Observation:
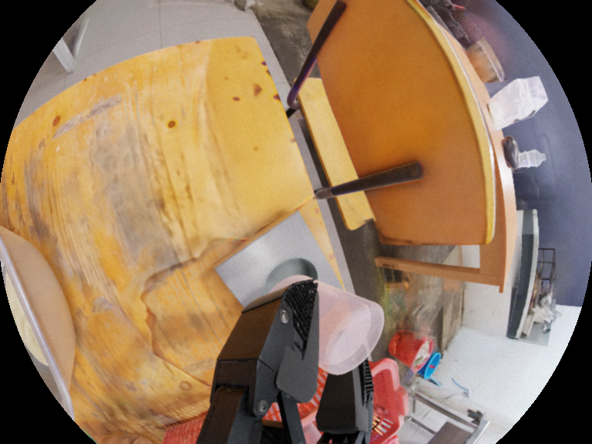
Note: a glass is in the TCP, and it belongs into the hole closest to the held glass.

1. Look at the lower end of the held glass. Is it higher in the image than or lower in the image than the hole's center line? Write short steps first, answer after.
Leading end at (291, 304), hole at (291, 285)
Gap along the axis ≈ 30.3 mm
Pushed straight in, it lands at (281, 295)
Its miss has a component of 8.5 px down in the image
Scale that way ≈ 0.84 px/mm
Offset = 8.5 / 0.84 = 10.1 mm
Answer: Lower

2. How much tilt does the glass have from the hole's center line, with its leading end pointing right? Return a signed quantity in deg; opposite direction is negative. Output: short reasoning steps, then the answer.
Leading end at (291, 304)
50 mm back along its center line: (321, 321)
If it were straight, that would be at (317, 325)
The difference has a component of 3.7 px right
At about 1.14 px/mm, that's 3.7 / 1.14 = 3.2 mm
Its rear end leans asin(3.2 / 50) = 4° that way, so its leading end points left
Answer: -4

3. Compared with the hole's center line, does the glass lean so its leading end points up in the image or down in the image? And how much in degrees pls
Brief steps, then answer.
Leading end at (291, 304)
50 mm back along its center line: (321, 321)
If it were straight, that would be at (317, 325)
The difference has a component of 2.7 px up in the image
At about 1.11 px/mm, that's 2.7 / 1.11 = 2.4 mm
Its rear end leans asin(2.4 / 50) = 3° that way, so its leading end points down in the image
Answer: Down, 3 degrees

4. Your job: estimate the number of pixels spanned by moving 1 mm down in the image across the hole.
0.8
